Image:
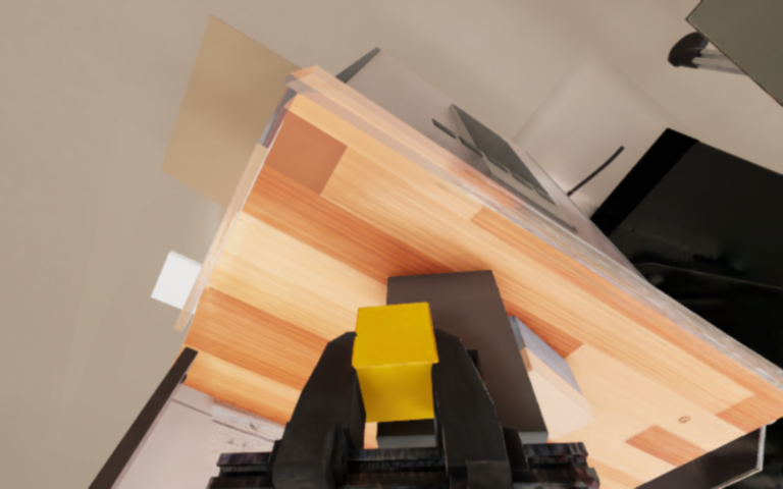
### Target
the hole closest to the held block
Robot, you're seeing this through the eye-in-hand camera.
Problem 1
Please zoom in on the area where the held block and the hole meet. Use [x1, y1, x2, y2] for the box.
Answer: [240, 149, 580, 489]
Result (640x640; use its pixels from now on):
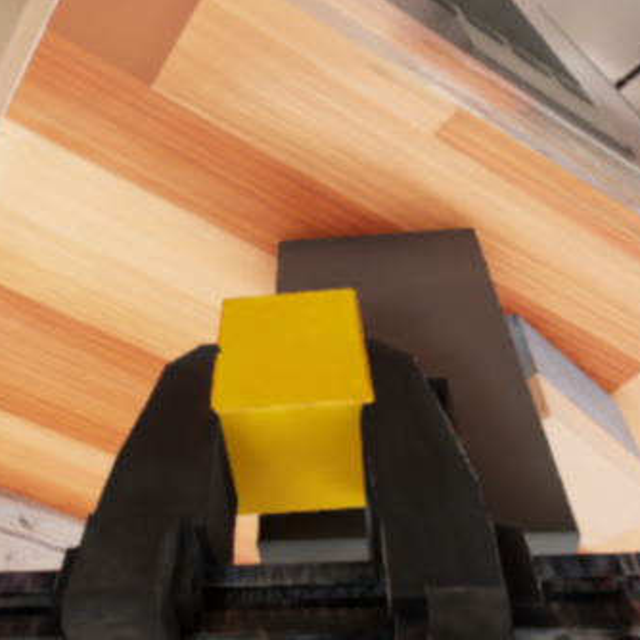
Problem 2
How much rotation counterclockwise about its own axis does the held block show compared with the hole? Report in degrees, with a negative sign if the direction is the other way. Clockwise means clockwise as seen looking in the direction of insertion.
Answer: 2
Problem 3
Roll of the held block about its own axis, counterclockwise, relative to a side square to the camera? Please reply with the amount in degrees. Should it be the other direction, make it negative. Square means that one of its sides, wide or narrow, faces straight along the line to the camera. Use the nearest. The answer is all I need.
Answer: -5
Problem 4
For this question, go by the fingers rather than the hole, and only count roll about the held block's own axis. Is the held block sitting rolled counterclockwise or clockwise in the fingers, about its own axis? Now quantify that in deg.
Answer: counterclockwise, 2°
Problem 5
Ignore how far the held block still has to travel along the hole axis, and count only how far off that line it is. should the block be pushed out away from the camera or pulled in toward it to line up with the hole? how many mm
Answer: pushed out away from the camera, 4.4 mm
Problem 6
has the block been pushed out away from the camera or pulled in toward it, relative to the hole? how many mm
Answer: pulled in toward the camera, 4.4 mm
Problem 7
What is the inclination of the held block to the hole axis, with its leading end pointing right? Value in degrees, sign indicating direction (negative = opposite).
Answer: -1
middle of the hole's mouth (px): (393, 435)
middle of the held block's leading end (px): (304, 446)
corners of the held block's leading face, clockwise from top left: (240, 395), (363, 386), (380, 507), (233, 517)
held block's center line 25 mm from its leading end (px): (292, 359)
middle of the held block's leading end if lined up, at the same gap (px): (392, 421)
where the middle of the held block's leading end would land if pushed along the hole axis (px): (305, 459)
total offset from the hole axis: 19.5 mm
